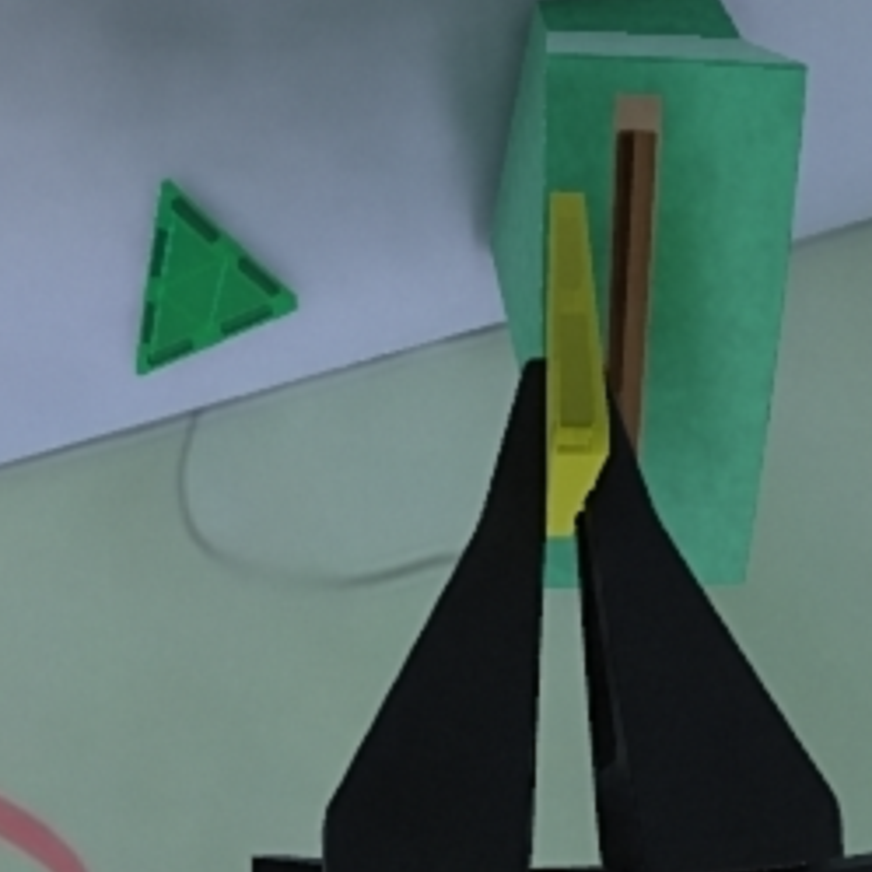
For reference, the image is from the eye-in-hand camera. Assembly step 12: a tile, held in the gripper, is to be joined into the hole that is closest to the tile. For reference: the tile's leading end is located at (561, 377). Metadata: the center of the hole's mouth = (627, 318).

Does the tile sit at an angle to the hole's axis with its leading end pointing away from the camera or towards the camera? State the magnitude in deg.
3° towards
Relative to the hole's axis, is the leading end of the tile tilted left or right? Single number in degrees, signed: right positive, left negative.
+1
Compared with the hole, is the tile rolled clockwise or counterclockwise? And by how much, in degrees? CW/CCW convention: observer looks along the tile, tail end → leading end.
0°
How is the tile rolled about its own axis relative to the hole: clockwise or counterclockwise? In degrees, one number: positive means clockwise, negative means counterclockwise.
0
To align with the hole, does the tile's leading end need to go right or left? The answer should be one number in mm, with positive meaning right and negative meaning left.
+14
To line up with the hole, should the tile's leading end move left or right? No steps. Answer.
right
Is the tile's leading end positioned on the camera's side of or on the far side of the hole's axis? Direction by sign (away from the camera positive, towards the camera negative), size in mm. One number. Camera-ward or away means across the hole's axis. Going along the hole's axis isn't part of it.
+5
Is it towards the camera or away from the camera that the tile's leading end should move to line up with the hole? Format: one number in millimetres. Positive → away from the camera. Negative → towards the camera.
-5
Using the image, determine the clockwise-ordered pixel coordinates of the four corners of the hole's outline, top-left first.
(617, 130), (657, 131), (636, 478), (602, 478)
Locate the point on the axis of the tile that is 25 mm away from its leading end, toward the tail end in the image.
(563, 456)
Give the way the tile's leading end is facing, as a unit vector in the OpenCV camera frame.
[-0.06, -0.42, 0.90]
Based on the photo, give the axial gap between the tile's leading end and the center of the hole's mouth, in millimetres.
12
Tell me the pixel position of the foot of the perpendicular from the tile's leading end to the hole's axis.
(633, 345)
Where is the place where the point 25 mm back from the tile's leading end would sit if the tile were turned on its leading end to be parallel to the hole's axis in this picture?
(564, 448)
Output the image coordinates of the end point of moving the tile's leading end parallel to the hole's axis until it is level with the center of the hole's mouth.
(560, 349)
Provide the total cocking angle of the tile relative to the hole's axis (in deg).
4
